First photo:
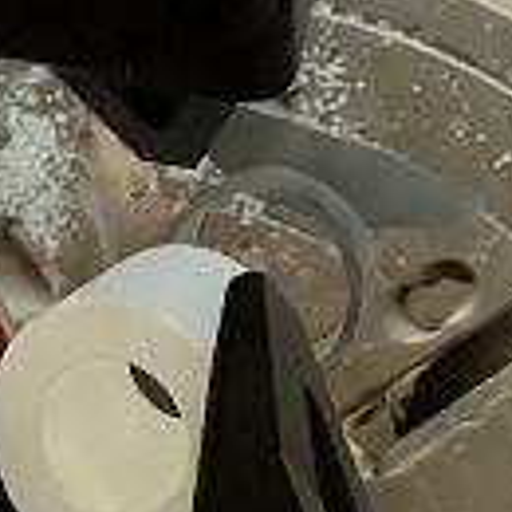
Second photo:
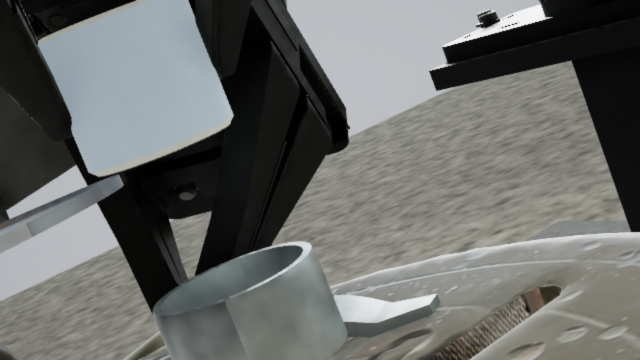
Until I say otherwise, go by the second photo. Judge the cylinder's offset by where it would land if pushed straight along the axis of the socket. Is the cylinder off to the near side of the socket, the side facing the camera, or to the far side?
near
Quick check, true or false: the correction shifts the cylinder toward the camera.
False
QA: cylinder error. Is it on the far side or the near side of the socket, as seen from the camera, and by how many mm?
Near side, 1.5 mm
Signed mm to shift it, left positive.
-3.2 mm
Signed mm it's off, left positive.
3.2 mm
